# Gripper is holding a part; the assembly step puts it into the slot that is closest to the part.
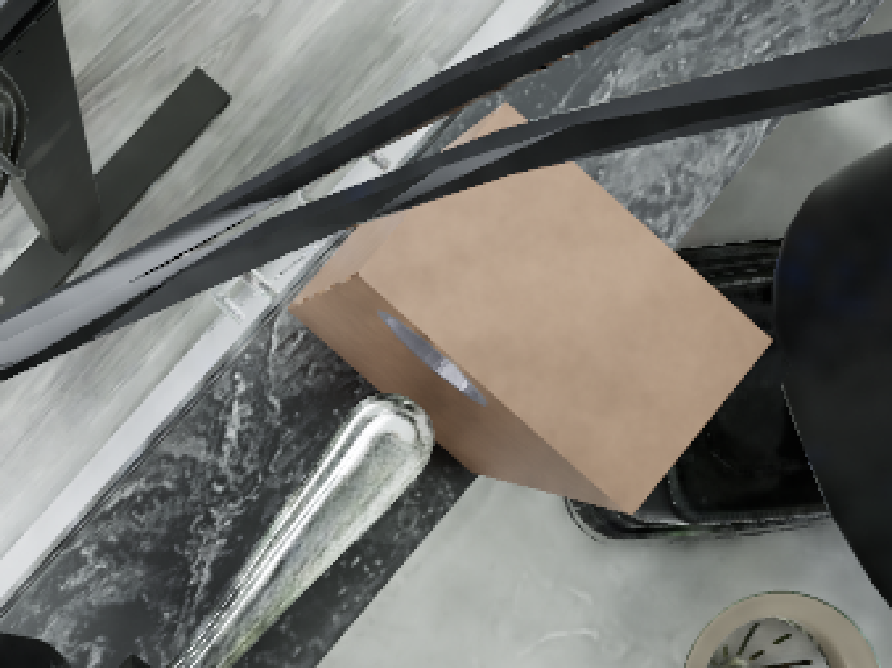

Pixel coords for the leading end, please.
(418, 405)

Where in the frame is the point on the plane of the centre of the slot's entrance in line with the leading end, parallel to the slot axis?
(440, 378)

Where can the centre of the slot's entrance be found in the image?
(432, 358)

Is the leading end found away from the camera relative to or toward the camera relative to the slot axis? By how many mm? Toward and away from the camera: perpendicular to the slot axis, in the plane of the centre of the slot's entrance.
9.0 mm away

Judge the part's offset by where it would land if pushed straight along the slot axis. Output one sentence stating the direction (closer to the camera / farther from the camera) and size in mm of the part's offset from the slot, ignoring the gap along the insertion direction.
The part is 9.0 mm farther from the camera.

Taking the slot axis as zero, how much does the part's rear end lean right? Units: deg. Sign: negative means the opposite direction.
0

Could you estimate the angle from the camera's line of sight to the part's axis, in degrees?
78

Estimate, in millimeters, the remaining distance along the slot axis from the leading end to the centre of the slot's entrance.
8.6 mm

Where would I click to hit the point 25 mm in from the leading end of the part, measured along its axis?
(350, 484)

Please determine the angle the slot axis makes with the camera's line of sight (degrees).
73
